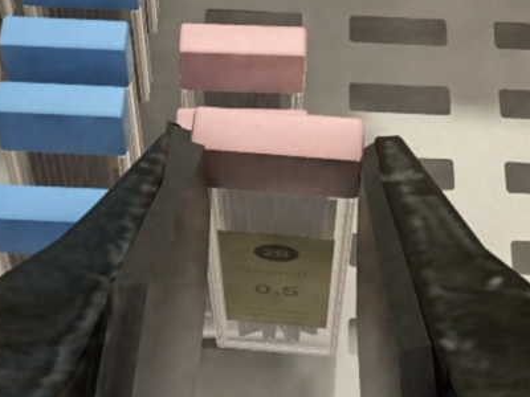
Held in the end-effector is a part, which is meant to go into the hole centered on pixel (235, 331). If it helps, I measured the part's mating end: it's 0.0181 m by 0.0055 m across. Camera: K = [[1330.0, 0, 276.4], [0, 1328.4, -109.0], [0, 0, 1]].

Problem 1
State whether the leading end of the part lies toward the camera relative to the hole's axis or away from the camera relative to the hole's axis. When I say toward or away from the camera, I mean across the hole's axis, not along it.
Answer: toward

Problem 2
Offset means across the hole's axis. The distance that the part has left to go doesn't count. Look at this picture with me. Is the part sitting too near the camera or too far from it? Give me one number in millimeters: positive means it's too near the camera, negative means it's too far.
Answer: +1.6 mm

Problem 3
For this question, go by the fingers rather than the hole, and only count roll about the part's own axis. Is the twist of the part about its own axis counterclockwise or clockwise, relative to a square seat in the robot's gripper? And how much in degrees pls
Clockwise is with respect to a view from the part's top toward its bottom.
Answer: clockwise, 3°

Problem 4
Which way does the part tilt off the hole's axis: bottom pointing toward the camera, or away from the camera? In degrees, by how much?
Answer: away, 4°

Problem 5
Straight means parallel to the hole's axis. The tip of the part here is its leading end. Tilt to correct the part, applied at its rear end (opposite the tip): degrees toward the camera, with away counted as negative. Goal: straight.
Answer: -4°

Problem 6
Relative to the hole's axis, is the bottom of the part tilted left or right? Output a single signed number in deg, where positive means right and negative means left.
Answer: 1

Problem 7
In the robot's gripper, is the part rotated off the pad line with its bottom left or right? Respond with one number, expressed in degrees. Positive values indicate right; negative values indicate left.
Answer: 0

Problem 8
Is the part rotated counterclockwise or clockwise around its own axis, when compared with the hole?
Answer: clockwise

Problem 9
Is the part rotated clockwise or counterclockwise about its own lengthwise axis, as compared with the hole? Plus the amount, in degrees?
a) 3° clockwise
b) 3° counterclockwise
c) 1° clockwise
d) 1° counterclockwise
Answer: a
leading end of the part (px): (277, 335)
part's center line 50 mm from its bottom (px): (278, 214)
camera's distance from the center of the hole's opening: 21.5 cm
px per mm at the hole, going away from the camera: 6.4
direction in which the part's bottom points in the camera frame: [0.00, 0.57, 0.82]
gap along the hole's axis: 3.0 mm
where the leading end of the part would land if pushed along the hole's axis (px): (277, 342)
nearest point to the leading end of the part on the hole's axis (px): (235, 323)
